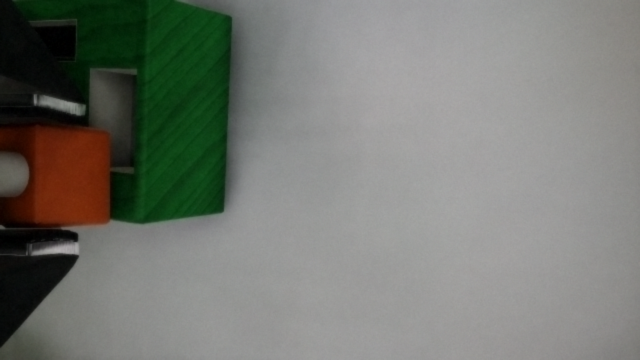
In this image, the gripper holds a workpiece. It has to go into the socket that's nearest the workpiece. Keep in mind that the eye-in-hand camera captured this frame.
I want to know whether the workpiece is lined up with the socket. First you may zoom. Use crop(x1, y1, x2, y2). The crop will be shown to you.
crop(0, 0, 360, 360)
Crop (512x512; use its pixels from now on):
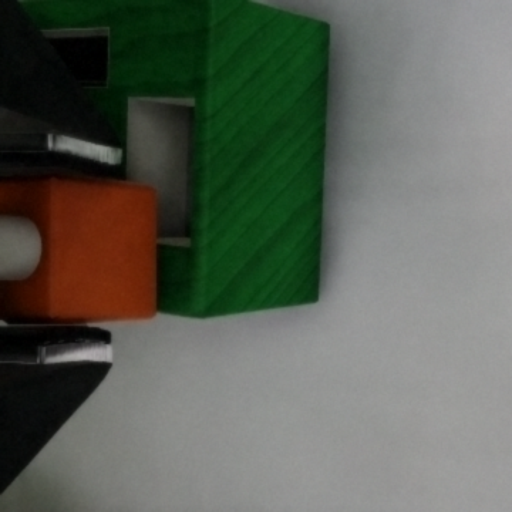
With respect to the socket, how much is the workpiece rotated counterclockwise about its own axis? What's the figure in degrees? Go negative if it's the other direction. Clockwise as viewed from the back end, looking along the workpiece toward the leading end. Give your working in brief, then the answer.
Across its leading end, its midline runs from (134, 318) to (135, 189)
Matched to the socket, that would run from (129, 317) to (140, 189)
So it's rolled about 7° counterclockwise
Answer: 7
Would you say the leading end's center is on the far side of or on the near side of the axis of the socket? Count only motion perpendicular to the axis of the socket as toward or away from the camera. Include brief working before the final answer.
Leading end at (134, 253), socket at (155, 170)
Gap along the axis ≈ 1.5 mm
Pushed straight in, it lands at (141, 253)
Its miss has a component of 15.7 px to the far side
Scale that way ≈ 4.1 px/mm
Offset = 15.7 / 4.1 = 3.8 mm
Answer: far side
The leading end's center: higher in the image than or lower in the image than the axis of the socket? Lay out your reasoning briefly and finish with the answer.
Leading end at (134, 253), socket at (155, 170)
Gap along the axis ≈ 1.5 mm
Pushed straight in, it lands at (141, 253)
Its miss has a component of 82.5 px toward the bottom of the picture
Scale that way ≈ 5.6 px/mm
Offset = 82.5 / 5.6 = 14.7 mm
Answer: lower
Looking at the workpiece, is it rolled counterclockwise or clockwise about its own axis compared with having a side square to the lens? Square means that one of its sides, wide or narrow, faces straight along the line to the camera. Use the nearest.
counterclockwise
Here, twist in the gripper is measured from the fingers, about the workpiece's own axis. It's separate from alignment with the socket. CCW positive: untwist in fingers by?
-3°
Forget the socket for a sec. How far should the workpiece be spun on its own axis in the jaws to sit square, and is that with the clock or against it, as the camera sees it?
3 degrees with the clock
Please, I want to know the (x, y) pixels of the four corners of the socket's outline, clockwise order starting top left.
(123, 95), (193, 95), (188, 249), (119, 241)
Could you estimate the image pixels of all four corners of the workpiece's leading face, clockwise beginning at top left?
(108, 191), (162, 187), (162, 318), (108, 318)
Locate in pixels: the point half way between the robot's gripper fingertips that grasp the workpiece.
(45, 250)
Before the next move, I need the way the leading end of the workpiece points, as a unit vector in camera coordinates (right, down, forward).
[0.45, 0.03, 0.89]
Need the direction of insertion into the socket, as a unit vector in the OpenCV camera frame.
[0.47, -0.04, 0.88]
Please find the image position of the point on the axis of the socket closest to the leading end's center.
(149, 170)
